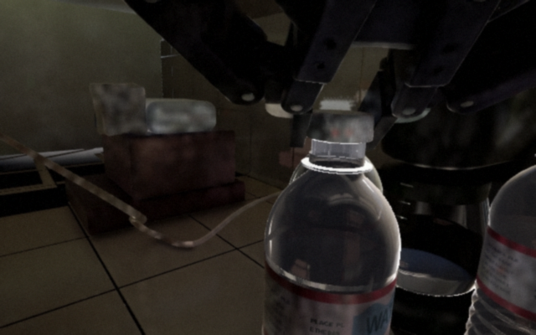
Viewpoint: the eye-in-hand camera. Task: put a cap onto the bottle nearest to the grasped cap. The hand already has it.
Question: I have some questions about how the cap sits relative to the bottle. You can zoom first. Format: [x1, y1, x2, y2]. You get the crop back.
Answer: [270, 70, 390, 190]
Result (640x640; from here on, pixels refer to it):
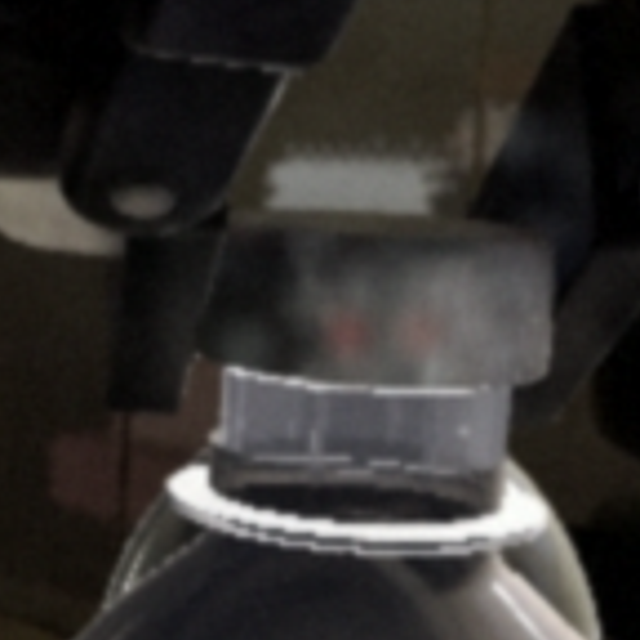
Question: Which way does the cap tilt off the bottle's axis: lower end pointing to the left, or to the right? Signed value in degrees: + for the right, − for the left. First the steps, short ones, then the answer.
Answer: Lower end at (362,358)
10 mm back along its center line: (374,239)
If it were straight, that would be at (372,239)
The difference has a component of 2.0 px to the right
At about 12.25 px/mm, that's 2.0 / 12.25 = 0.2 mm
Its top leans asin(0.2 / 10) = 1° that way, so its lower end points to the left
Final answer: -1
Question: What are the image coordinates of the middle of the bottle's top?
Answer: (362,369)
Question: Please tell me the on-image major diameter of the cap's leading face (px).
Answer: 361
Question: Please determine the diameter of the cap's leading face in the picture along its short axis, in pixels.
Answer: 52
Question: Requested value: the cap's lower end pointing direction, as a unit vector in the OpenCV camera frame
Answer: [-0.04, 0.97, 0.25]
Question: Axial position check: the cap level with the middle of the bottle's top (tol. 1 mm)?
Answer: yes
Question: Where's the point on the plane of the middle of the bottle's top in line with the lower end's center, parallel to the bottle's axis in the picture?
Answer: (361,369)
